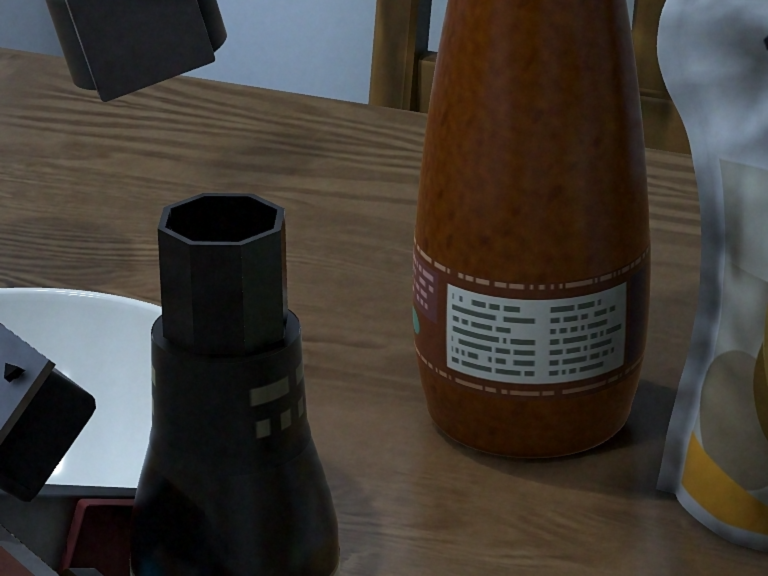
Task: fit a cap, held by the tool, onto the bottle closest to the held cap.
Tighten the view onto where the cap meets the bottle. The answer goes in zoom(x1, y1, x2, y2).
zoom(0, 0, 470, 470)
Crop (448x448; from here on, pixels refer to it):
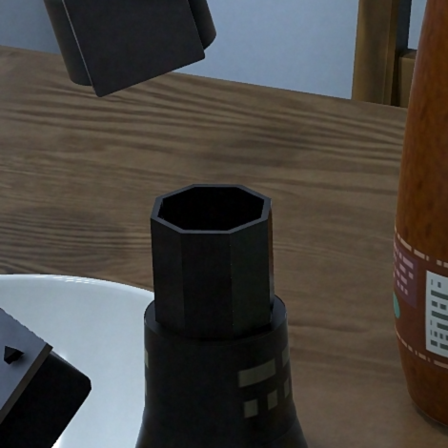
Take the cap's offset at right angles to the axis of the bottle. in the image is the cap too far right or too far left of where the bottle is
too far left
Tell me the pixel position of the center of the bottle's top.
(211, 208)
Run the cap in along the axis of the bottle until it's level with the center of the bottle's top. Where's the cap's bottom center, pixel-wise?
(149, 191)
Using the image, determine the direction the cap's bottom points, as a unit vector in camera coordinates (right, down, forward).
[0.26, 0.88, 0.40]
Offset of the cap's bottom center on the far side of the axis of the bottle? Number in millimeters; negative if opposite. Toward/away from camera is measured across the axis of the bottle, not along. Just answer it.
+9.6
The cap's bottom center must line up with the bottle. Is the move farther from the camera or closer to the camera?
Closer
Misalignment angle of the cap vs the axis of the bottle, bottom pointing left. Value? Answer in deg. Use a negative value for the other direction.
-15
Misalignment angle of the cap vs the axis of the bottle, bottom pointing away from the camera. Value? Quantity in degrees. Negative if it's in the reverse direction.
-3
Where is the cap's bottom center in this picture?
(142, 53)
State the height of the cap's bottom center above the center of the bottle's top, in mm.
30.6 mm
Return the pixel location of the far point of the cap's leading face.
(143, 30)
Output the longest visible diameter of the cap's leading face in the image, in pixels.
153 px
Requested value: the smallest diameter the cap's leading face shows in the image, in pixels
45 px
